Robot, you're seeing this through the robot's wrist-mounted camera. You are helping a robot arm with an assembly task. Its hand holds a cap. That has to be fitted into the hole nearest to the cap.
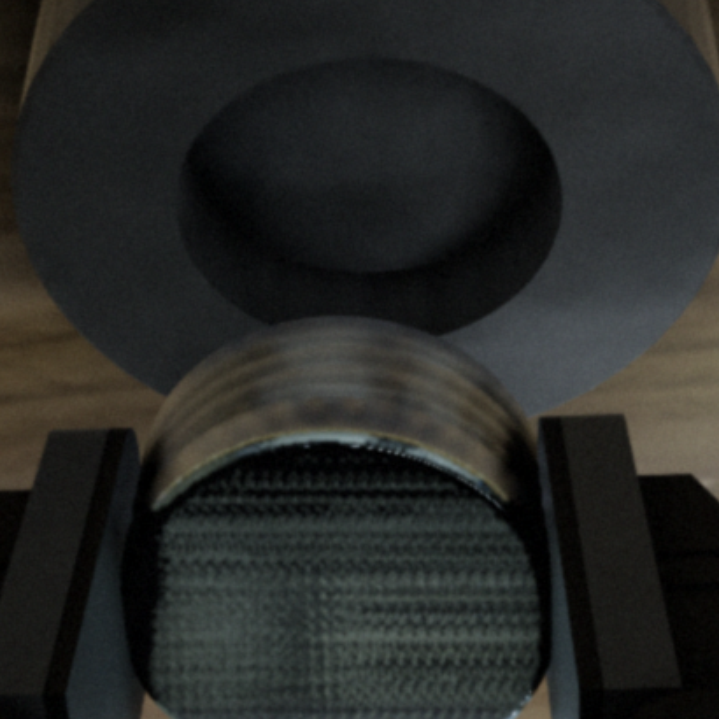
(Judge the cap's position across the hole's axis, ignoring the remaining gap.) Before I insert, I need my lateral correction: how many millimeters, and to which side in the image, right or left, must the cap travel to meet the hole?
2 mm, right
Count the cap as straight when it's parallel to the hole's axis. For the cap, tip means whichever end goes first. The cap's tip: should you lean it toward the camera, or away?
toward
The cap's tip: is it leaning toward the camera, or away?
away
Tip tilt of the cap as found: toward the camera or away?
As found, the tip is tilted 15.9° away from the camera.
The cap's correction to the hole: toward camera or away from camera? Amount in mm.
Toward camera, 5 mm.
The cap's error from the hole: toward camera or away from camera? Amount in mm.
Away from camera, 5 mm.
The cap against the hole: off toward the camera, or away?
away
